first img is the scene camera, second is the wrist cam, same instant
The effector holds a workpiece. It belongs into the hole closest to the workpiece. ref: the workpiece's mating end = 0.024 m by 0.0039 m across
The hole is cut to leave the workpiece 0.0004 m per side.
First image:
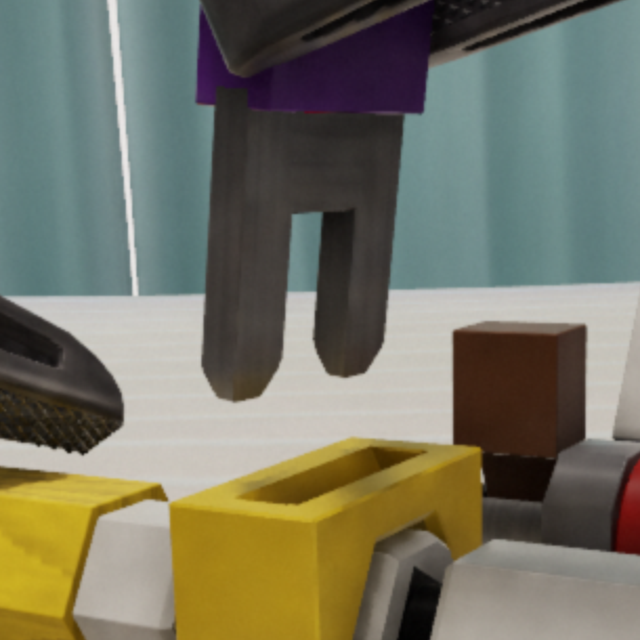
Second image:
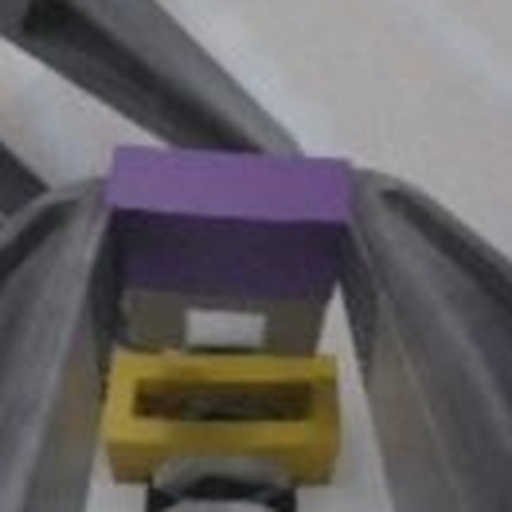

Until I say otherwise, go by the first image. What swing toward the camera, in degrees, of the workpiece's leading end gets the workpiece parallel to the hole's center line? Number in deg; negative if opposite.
3

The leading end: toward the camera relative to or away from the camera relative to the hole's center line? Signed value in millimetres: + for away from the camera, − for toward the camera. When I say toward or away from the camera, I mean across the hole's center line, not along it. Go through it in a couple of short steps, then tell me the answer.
The first image: leading end at [295, 385], hole at [337, 473]
The second image: leading end at [224, 349], hole at [223, 401]
Let g be the gap along the axis, d the offset away from the first image's camera, and s the offset to the right in the first image
s ≈ -3.6 mm
In the first image it looks 8.2 mm out along the axis: 0.98 g + 0.21 d = 8.2
In the second image it looks 0.2 mm across the axis (right is positive): 0.87 d + 0.5 s = 0.2
Solving: g = 7.9 mm, d = 2.3 mm
=> 2.3

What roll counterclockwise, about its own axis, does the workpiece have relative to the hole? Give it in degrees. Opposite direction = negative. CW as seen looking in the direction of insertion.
-4

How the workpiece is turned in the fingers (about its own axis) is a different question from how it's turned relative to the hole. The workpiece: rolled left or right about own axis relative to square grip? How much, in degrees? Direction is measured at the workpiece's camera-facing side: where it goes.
6 deg left
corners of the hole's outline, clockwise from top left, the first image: [234, 498], [372, 445], [429, 450], [296, 505]
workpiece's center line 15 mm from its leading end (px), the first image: [307, 221]
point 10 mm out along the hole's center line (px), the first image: [334, 365]
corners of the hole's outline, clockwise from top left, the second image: [135, 379], [312, 381], [314, 419], [131, 417]
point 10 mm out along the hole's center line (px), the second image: [223, 368]
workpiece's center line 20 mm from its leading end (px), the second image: [226, 285]
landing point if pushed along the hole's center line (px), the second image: [224, 375]
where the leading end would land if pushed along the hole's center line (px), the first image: [298, 469]

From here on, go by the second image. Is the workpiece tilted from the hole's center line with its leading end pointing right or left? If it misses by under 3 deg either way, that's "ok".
ok
